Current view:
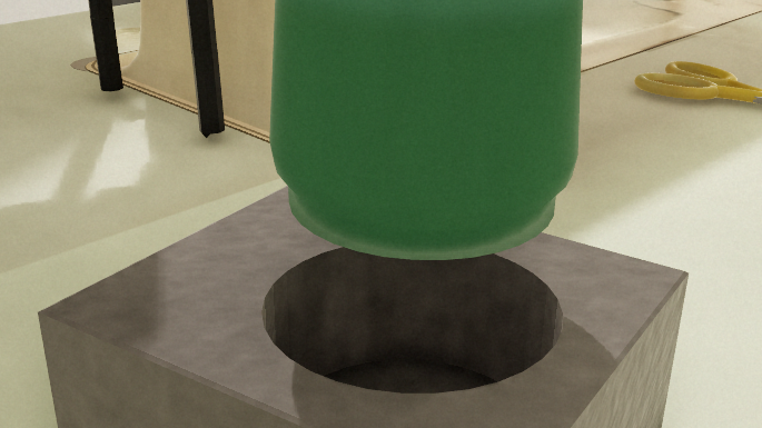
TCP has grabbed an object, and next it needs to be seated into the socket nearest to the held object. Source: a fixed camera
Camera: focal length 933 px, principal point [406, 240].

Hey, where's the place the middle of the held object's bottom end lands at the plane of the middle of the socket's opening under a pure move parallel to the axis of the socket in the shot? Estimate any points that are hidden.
[418, 290]

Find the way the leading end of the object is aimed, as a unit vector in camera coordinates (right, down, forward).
[-0.03, 0.89, 0.45]

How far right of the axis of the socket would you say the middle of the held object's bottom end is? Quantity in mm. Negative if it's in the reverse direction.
1.1

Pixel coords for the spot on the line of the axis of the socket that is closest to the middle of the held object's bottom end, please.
[415, 211]

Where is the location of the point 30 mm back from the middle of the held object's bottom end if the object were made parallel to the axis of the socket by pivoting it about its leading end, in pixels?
[427, 36]

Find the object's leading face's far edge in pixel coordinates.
[423, 149]

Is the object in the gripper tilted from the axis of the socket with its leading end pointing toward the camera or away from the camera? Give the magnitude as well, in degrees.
Away, 1 deg

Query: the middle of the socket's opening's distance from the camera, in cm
17.6 cm

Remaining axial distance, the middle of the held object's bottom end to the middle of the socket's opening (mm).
19.5 mm

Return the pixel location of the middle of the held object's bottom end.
[421, 198]

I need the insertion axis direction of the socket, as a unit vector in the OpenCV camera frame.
[-0.02, 0.90, 0.44]

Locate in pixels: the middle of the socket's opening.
[412, 305]

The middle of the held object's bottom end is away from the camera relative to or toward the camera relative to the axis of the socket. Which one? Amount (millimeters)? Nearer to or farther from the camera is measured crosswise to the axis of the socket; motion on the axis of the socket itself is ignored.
Away, 6.0 mm

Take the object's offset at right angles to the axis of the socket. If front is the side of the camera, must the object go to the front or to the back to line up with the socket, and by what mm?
To the front, 6.0 mm.
